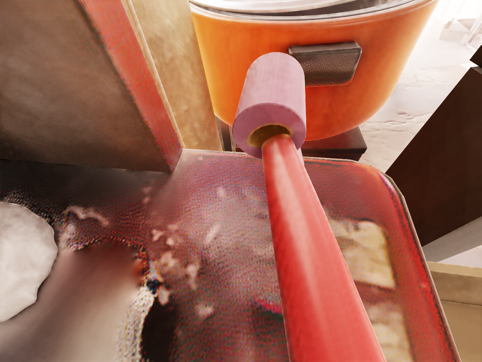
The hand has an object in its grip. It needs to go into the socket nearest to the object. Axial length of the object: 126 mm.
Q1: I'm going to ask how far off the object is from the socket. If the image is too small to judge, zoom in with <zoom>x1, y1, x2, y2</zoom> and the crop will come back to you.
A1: <zoom>170, 90, 330, 250</zoom>
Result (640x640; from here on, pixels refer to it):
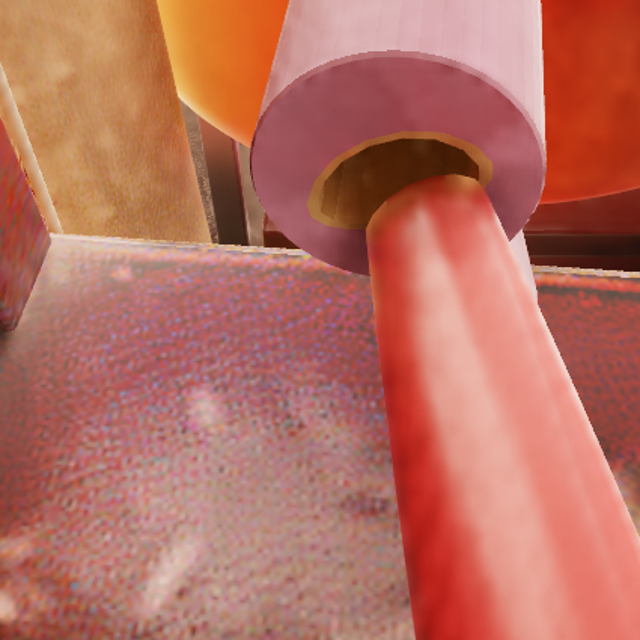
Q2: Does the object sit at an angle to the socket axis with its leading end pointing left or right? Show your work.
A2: Leading end at (421,204)
50 mm back along its center line: (511,557)
If it were straight, that would be at (383,638)
The difference has a component of 107.4 px right
At about 13.62 px/mm, that's 107.4 / 13.62 = 7.9 mm
Its rear end leans asin(7.9 / 50) = 9° that way, so its leading end points left
Final answer: Left
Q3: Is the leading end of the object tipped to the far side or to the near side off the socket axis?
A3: Far side
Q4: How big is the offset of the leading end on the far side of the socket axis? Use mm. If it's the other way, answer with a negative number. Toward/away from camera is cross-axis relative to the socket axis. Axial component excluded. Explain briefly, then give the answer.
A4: Leading end at (421,204), socket at (392,183)
Gap along the axis ≈ 1.9 mm
Pushed straight in, it lands at (422,192)
Its miss has a component of 7.5 px to the far side
Scale that way ≈ 6.52 px/mm
Offset = 7.5 / 6.52 = 1.2 mm
Final answer: 1.2
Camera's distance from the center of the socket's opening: 10.0 cm
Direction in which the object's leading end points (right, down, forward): [0.00, -0.63, 0.78]
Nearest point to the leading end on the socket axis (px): (391,194)
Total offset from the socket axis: 3.7 mm
